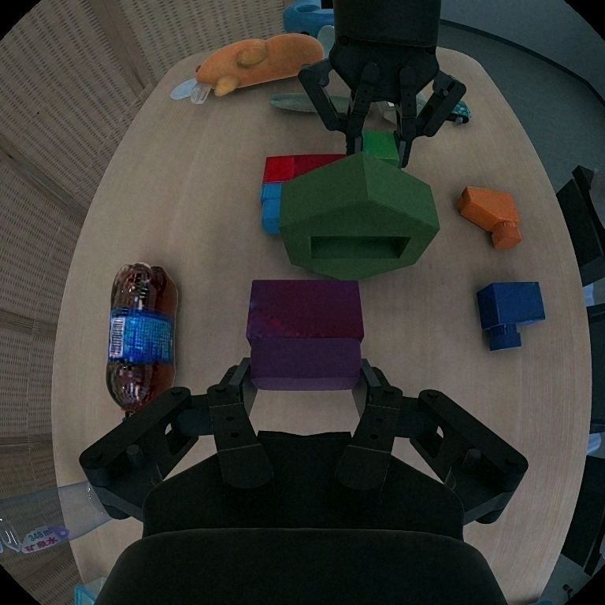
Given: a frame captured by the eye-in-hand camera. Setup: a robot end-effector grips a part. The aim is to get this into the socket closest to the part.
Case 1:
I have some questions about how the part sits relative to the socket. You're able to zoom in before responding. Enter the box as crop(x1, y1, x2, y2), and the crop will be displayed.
crop(180, 130, 490, 440)
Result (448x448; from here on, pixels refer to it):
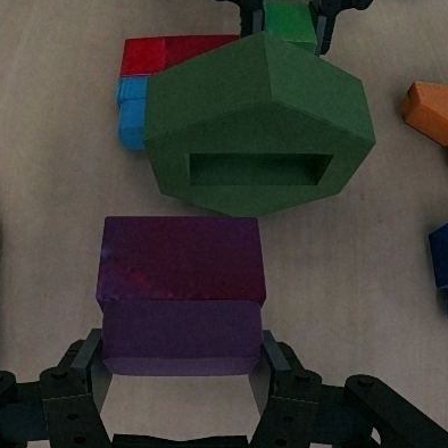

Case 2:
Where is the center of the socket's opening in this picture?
(257, 170)

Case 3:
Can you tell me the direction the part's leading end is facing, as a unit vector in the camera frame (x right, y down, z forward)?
[0.00, -0.86, 0.51]

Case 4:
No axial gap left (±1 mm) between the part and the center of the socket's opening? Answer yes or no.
no

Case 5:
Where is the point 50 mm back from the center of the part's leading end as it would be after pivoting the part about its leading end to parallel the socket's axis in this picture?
(179, 353)

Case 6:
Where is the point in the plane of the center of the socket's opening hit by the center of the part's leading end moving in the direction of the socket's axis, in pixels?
(182, 170)

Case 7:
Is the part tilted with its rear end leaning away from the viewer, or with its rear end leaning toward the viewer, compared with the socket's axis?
toward

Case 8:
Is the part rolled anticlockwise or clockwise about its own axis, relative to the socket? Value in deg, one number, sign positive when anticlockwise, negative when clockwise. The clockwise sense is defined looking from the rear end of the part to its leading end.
-5

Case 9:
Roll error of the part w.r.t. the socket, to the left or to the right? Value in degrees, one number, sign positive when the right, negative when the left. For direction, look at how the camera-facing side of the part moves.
5
